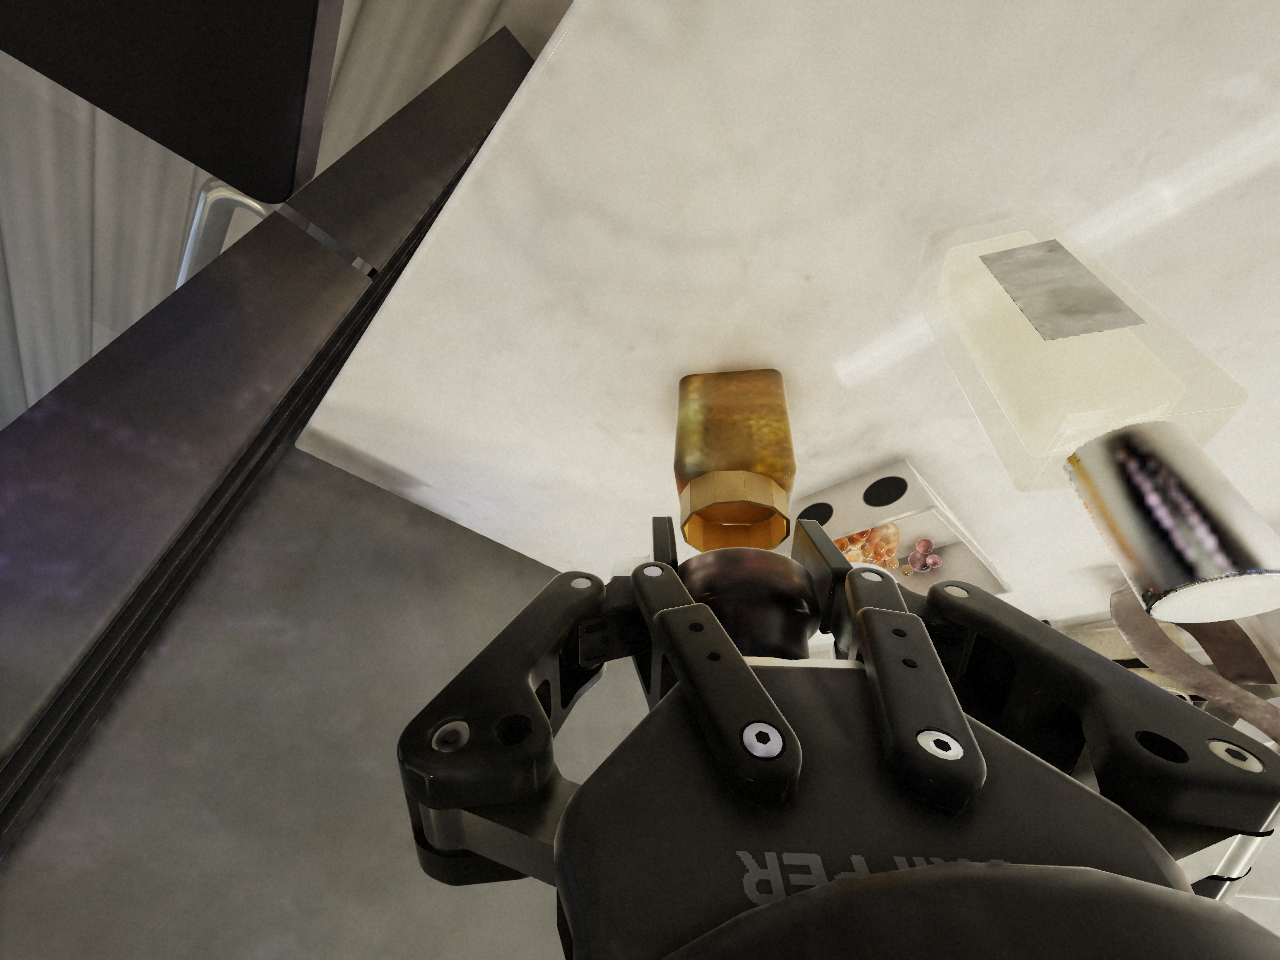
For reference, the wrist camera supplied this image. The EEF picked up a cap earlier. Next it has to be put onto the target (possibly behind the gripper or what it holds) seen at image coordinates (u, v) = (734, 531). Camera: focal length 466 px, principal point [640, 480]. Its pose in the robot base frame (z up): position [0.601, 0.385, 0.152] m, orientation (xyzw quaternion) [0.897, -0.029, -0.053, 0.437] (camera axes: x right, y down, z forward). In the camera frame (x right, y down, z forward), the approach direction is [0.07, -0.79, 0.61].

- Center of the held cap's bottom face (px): [738, 584]
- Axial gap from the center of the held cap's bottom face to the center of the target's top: 22 mm
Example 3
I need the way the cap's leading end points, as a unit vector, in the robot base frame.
[0.01, -0.14, -0.99]
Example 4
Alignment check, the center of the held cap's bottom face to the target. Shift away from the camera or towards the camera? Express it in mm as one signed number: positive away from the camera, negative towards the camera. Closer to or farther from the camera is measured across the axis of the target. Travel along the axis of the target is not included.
+3
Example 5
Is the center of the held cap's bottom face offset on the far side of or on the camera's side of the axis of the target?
Camera's side
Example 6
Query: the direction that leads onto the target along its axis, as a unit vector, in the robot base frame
[0.00, 0.00, -1.00]
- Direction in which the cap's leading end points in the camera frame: [0.09, -0.70, 0.71]
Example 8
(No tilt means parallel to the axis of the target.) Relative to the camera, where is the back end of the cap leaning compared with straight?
Toward the camera
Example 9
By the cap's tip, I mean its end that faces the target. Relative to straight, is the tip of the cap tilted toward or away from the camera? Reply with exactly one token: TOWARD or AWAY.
AWAY
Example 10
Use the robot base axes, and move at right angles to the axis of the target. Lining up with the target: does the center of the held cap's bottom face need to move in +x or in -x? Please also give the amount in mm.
0 mm
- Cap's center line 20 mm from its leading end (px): [742, 642]
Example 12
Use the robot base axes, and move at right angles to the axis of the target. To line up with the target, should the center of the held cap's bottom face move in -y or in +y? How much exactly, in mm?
-y, 3 mm
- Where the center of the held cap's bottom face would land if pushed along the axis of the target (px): [734, 527]
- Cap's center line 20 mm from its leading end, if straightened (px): [742, 646]
